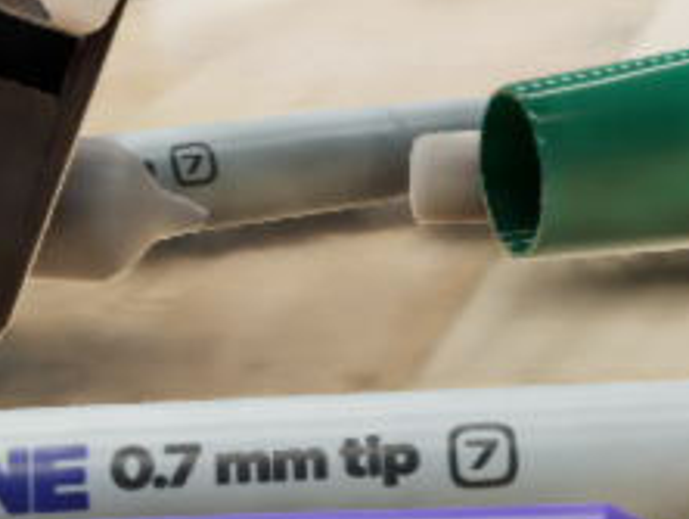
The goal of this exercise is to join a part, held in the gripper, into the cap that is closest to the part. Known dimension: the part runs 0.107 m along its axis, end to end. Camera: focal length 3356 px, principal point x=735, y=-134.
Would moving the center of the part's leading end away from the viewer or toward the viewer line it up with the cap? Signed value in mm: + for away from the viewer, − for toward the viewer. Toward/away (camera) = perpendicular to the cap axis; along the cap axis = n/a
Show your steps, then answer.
Leading end at x=206, y=217, cap at x=511, y=172
Gap along the axis ≈ 29.1 mm
Pushed straight in, it lands at x=532, y=180
Its miss has a component of 19.9 px toward the viewer
Scale that way ≈ 4.25 px/mm
Offset = 19.9 / 4.25 = 4.7 mm
So: 4.7
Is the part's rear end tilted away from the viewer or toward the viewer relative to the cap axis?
away
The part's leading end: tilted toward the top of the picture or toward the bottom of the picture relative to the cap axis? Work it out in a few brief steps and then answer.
Leading end at x=206, y=217
10 mm back along its center line: x=85, y=207
If it were straight, that would be at x=87, y=231
The difference has a component of 23.9 px toward the top of the picture
At about 12.33 px/mm, that's 23.9 / 12.33 = 1.9 mm
Its rear end leans asin(1.9 / 10) = 11° that way, so its leading end points toward the bottom of the picture
So: down
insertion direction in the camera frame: [0.90, -0.06, 0.43]
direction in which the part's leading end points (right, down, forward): [0.94, 0.12, 0.31]
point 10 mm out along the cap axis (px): x=404, y=184
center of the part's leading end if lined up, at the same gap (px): x=189, y=208
